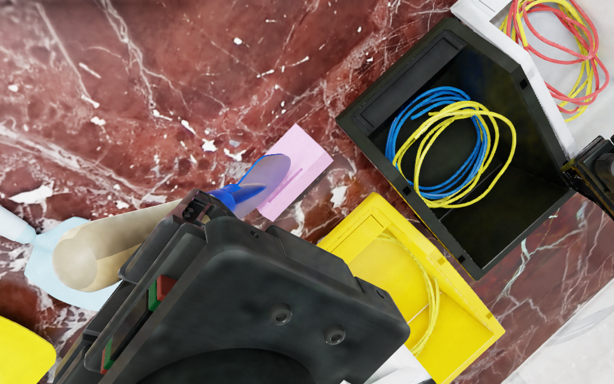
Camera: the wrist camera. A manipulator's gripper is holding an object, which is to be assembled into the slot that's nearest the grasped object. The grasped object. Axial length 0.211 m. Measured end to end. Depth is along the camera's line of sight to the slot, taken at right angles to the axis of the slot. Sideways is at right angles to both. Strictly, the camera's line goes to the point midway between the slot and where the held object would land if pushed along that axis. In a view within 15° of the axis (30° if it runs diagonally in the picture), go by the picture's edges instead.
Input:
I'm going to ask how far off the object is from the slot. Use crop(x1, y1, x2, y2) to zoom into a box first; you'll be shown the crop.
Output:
crop(120, 0, 360, 240)
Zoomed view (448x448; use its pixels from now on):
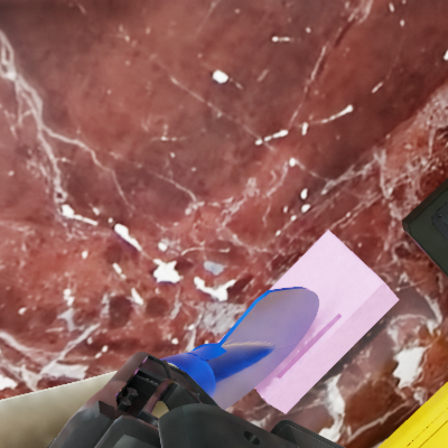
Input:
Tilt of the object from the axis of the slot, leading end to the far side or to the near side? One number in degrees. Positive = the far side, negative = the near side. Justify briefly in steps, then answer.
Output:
Leading end at [298, 341]
50 mm back along its center line: [252, 356]
If it were straight, that would be at [236, 292]
The difference has a component of 43.0 px to the near side
At about 2.4 px/mm, that's 43.0 / 2.4 = 17.9 mm
Its rear end leans asin(17.9 / 50) = 21° that way, so its leading end points to the far side
Answer: 21
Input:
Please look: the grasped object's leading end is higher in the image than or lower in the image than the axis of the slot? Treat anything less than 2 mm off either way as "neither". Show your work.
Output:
Leading end at [298, 341], slot at [308, 345]
Gap along the axis ≈ 9.9 mm
Pushed straight in, it lands at [308, 350]
Its miss has a component of 3.4 px toward the bottom of the picture
Scale that way ≈ 2.49 px/mm
Offset = 3.4 / 2.49 = 1.4 mm
Answer: neither
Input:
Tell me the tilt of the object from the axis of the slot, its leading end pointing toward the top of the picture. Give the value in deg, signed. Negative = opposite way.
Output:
15
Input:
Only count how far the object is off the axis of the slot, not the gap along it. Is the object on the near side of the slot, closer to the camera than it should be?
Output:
Yes
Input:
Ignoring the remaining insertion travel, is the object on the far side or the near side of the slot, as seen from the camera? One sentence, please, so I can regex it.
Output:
It is on the near side.
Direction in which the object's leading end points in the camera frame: [0.25, -0.11, 0.96]
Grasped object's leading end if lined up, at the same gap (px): [298, 337]
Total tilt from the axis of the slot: 26°
